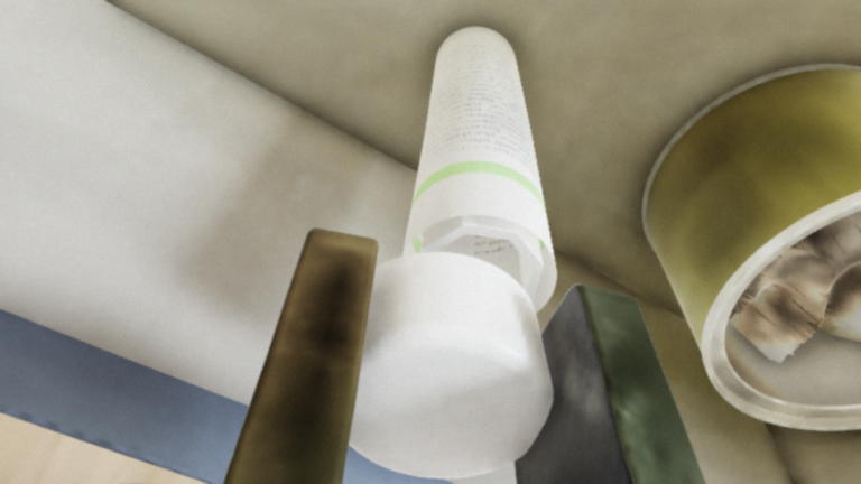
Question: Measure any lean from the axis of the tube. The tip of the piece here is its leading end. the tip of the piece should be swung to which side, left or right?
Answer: right

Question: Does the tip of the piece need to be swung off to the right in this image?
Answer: Yes.

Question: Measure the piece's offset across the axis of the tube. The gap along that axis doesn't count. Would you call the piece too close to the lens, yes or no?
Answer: Yes

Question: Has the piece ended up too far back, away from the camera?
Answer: No

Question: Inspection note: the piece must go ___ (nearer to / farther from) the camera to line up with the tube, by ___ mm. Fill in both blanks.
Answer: Farther from, 3.6 mm

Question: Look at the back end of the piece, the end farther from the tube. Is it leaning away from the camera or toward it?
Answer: Toward it

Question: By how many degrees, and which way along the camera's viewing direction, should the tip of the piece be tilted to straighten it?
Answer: 4° toward the camera

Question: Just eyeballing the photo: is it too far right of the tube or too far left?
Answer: It's too far left.
